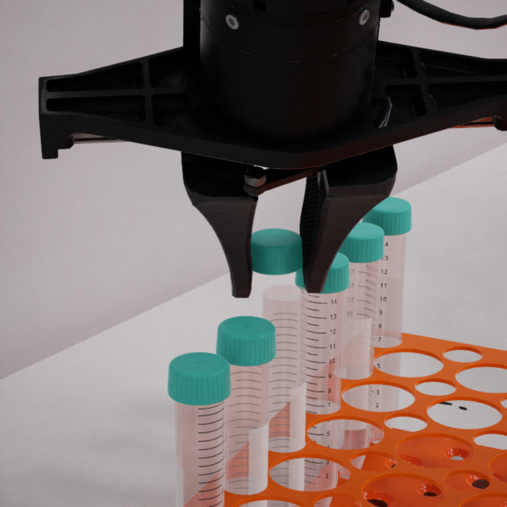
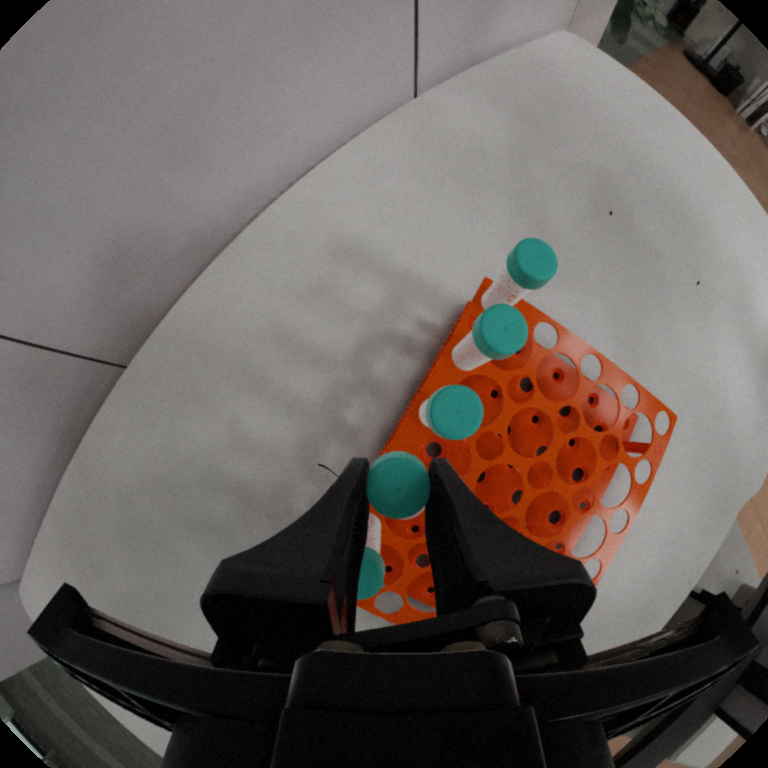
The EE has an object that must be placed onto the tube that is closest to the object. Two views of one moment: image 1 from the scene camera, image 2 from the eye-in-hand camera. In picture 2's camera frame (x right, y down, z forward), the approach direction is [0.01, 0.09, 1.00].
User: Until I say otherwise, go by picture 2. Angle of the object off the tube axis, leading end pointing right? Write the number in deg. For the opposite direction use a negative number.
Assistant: 1
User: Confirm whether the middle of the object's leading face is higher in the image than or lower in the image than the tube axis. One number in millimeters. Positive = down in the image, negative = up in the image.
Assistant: -7.8
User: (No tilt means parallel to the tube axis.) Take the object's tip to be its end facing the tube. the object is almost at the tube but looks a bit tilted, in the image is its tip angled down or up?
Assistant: its tip is angled up.
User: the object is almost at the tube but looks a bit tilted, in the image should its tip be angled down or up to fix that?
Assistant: its tip should be angled down.
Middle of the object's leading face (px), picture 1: (274, 264)
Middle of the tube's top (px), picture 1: (285, 292)
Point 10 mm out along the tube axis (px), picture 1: (285, 267)
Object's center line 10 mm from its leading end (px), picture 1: (274, 239)
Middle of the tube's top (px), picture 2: (405, 498)
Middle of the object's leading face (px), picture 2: (397, 481)
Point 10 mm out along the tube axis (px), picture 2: (406, 504)
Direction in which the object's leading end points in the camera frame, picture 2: [0.02, 0.05, 1.00]
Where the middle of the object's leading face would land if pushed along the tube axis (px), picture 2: (397, 477)
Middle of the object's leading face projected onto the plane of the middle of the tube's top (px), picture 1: (274, 285)
